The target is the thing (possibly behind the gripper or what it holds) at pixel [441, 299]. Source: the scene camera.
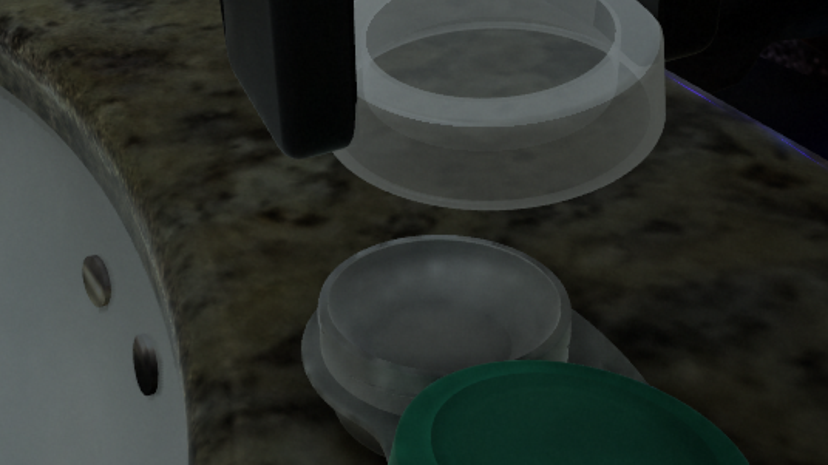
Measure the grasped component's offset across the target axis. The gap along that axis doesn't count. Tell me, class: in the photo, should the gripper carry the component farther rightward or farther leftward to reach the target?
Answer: It should carry it farther leftward.
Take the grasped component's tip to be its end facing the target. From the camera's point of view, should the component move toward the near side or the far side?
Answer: Toward the far side.
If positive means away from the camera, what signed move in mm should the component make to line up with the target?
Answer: +3 mm
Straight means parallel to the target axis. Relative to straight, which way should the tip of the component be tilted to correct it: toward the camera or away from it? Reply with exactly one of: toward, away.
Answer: toward
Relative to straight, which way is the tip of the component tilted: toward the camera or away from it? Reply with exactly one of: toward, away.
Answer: away
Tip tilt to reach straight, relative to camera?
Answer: 7.4° toward the camera.
